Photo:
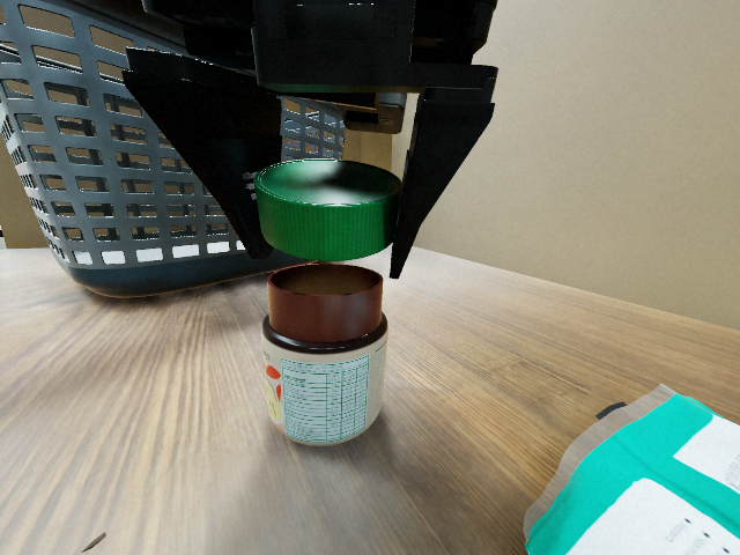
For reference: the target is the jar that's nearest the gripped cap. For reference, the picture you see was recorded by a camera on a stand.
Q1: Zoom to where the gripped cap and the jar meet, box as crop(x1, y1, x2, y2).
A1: crop(190, 120, 420, 350)
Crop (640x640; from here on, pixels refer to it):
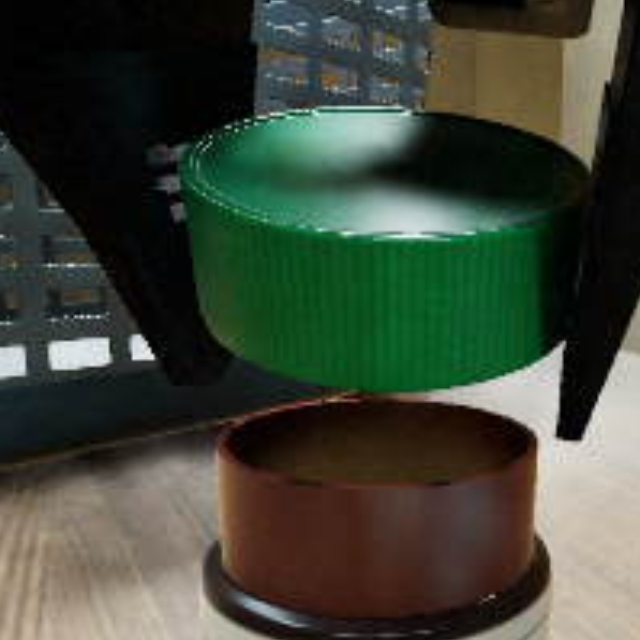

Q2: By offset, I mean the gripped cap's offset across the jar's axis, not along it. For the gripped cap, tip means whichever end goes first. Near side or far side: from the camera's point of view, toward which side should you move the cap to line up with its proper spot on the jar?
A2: Near side

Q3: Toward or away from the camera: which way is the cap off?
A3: Away from the camera

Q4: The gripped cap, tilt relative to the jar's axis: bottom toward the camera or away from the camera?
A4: Away

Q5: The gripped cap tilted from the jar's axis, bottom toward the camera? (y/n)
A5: No

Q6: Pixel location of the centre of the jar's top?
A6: [382, 434]

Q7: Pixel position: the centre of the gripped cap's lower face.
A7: [394, 290]

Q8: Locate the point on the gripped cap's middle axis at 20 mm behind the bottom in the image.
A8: [394, 182]

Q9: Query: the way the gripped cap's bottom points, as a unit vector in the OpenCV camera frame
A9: [-0.08, 0.80, 0.60]

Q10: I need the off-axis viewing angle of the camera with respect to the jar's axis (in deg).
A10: 74°

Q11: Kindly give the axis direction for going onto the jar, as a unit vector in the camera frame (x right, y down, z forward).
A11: [-0.05, 0.96, 0.28]

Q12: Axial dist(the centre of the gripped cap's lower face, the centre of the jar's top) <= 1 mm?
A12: No

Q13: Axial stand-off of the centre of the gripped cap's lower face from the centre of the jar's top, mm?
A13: 26 mm

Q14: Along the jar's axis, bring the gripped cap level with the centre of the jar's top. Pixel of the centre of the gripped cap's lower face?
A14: [393, 427]
